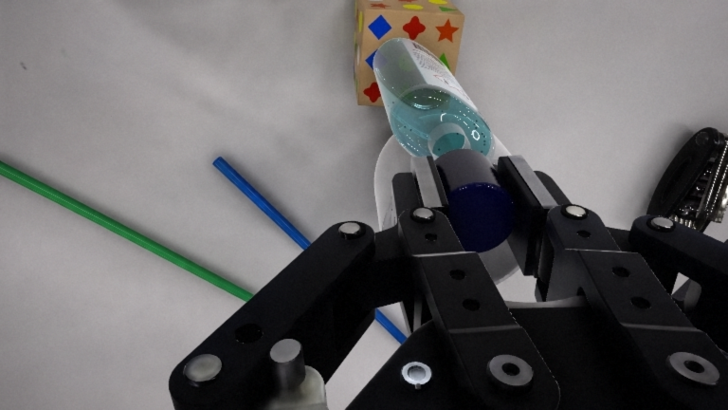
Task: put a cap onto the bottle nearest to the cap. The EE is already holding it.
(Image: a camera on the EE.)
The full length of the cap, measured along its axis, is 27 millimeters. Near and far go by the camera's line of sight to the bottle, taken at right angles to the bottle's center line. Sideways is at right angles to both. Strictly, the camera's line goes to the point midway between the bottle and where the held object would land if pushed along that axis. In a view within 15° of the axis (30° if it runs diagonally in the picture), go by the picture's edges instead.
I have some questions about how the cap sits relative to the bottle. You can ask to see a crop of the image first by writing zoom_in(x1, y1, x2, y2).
zoom_in(350, 100, 530, 280)
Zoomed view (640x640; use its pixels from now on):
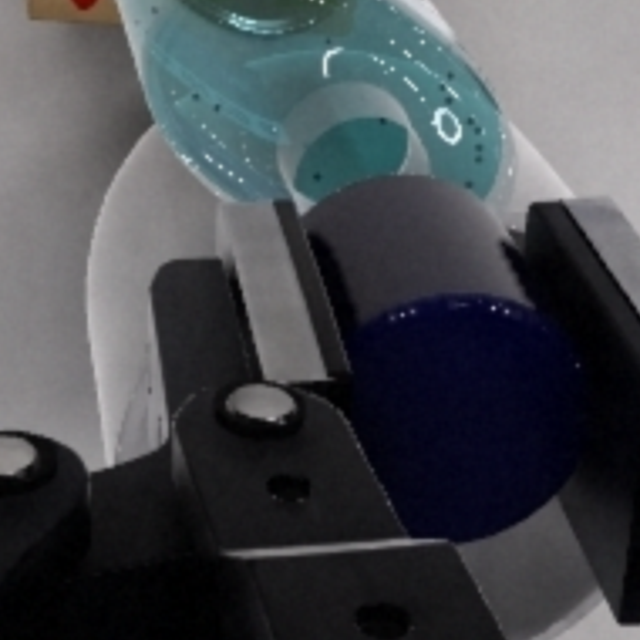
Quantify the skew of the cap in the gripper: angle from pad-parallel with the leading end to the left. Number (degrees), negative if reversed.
0
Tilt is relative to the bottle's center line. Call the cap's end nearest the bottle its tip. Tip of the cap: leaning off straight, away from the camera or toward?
Away
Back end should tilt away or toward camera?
away
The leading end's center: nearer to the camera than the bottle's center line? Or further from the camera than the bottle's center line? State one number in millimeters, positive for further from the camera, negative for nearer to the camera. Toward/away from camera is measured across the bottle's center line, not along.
-3.6
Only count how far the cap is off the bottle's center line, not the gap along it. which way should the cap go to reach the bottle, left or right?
right
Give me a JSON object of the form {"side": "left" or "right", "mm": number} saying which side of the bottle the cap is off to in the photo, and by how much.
{"side": "left", "mm": 2.5}
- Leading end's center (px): (390, 287)
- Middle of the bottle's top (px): (345, 145)
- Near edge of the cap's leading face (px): (338, 187)
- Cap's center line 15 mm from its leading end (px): (421, 363)
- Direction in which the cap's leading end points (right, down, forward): [-0.02, -0.49, 0.87]
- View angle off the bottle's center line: 28 degrees
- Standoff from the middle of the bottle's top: 37.3 mm
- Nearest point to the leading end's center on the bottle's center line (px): (428, 303)
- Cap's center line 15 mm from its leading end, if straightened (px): (430, 368)
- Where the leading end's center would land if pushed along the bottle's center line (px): (312, 130)
